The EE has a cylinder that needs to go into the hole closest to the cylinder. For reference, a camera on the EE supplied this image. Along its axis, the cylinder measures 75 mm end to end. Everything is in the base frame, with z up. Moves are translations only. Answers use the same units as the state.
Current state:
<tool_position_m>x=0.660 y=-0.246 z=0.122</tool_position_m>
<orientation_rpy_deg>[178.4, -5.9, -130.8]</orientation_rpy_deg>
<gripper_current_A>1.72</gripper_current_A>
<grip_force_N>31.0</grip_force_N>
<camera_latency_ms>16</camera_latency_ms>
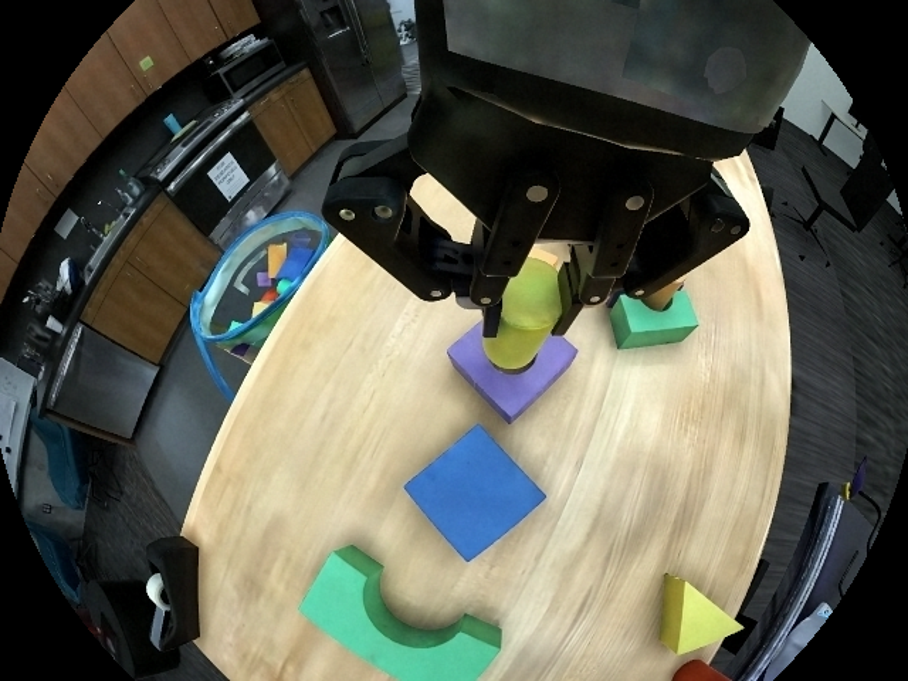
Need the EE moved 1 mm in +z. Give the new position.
x=0.660 y=-0.246 z=0.123
